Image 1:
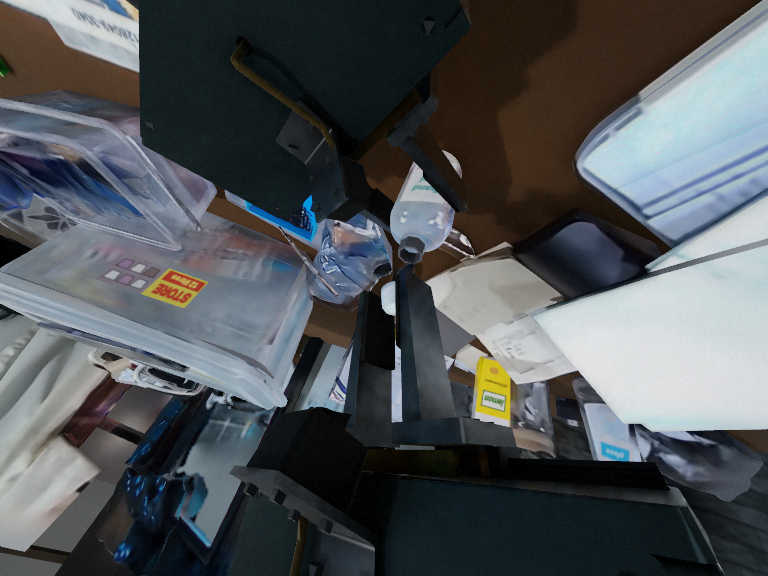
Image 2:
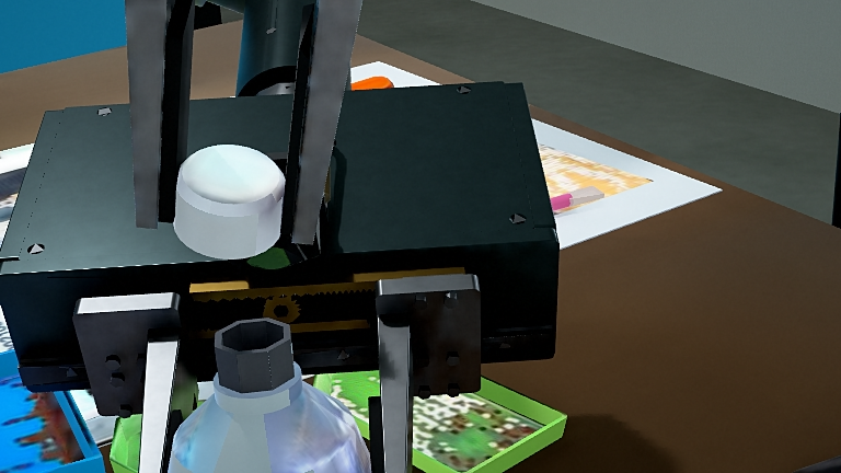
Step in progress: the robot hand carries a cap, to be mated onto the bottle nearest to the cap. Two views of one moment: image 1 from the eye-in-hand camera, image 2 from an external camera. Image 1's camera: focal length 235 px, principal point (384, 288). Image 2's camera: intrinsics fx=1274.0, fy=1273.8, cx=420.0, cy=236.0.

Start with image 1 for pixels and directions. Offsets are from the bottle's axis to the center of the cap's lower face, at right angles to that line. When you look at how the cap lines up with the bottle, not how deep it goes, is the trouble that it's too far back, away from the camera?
Yes
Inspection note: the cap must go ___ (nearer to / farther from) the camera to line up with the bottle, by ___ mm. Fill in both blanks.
Nearer to, 2.6 mm
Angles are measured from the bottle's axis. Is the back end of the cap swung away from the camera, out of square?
Yes
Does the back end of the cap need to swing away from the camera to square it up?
No
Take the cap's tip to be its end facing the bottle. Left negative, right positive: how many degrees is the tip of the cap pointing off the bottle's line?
-20°
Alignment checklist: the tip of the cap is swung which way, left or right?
left
